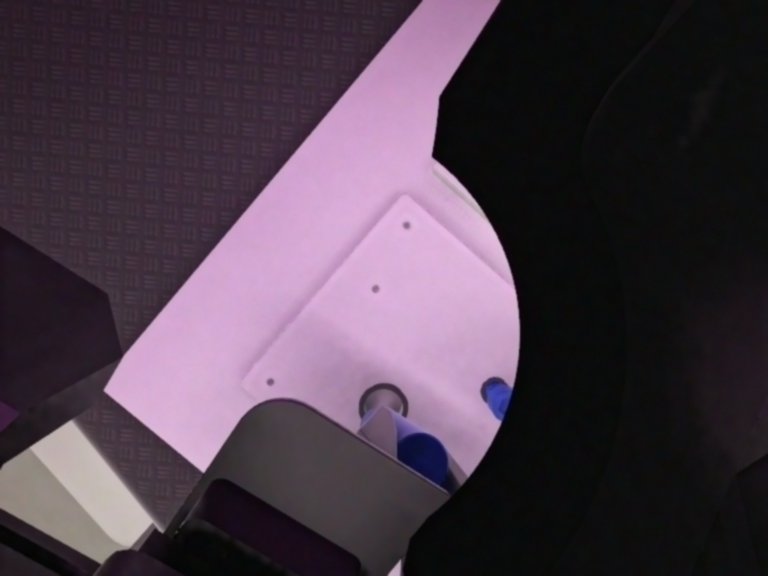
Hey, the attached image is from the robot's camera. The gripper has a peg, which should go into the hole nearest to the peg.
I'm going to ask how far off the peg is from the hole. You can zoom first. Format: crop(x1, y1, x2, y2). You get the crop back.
crop(300, 336, 540, 576)
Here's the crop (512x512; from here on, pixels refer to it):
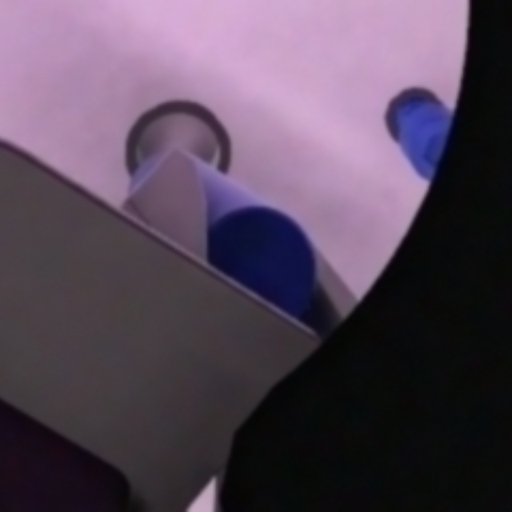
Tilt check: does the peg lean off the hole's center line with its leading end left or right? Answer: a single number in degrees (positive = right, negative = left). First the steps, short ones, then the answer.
Leading end at (171, 196)
30 mm back along its center line: (213, 236)
If it were straight, that would be at (170, 283)
The difference has a component of 43.4 px right
At about 7.0 px/mm, that's 43.4 / 7.0 = 6.2 mm
Its tail end leans asin(6.2 / 30) = 12° that way, so its leading end points left
So: -12
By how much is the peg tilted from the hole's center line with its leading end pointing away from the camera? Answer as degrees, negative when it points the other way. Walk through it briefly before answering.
Leading end at (171, 196)
30 mm back along its center line: (213, 236)
If it were straight, that would be at (170, 283)
The difference has a component of 42.8 px toward the camera
At about 6.79 px/mm, that's 42.8 / 6.79 = 6.3 mm
Its tail end leans asin(6.3 / 30) = 12° that way, so its leading end points away from the camera
So: 12
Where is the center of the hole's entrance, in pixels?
(178, 154)
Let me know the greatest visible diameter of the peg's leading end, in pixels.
95 px
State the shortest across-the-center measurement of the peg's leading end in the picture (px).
88 px
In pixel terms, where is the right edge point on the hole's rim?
(220, 154)
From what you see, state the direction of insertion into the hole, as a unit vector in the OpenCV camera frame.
[0.00, -0.06, 1.00]
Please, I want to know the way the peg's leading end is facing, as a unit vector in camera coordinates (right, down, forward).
[-0.21, 0.15, 0.97]
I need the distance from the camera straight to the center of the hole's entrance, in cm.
18.2 cm
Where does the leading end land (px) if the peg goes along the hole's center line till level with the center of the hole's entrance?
(172, 148)
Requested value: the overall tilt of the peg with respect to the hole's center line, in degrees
17 degrees
